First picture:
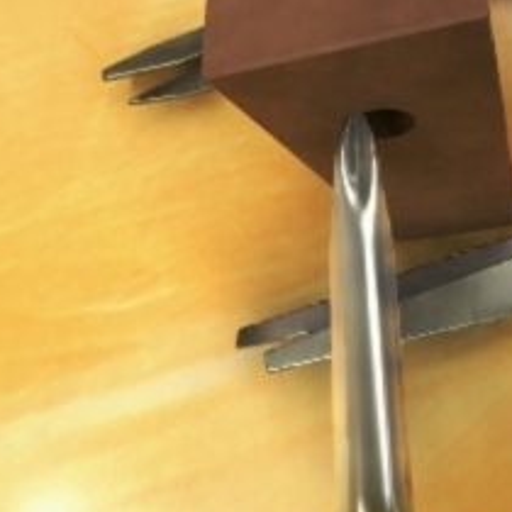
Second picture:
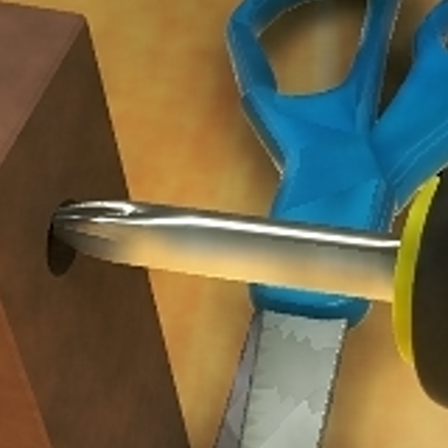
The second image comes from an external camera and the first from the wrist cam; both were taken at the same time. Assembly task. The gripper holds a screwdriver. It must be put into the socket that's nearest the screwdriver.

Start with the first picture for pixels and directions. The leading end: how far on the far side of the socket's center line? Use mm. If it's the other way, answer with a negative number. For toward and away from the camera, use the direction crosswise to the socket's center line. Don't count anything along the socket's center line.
-3.9

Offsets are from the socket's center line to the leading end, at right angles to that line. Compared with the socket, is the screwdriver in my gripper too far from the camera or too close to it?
It's too close to the camera.

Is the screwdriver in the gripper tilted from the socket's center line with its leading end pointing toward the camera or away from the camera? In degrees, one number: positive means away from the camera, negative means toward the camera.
4

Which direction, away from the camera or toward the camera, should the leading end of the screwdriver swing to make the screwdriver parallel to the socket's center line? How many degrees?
toward, 4°

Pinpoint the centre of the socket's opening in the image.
(381, 124)

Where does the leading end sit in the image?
(355, 119)

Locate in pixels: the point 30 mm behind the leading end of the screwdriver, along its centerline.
(369, 439)

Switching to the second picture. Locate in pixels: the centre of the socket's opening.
(64, 237)

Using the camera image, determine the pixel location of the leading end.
(56, 222)

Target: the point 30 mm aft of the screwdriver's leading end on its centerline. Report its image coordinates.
(349, 263)

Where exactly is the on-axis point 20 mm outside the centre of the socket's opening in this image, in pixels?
(252, 275)

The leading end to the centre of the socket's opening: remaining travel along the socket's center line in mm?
0.9 mm

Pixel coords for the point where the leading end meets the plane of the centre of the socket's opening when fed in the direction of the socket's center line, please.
(47, 220)

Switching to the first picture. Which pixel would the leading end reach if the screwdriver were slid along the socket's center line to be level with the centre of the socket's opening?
(355, 111)
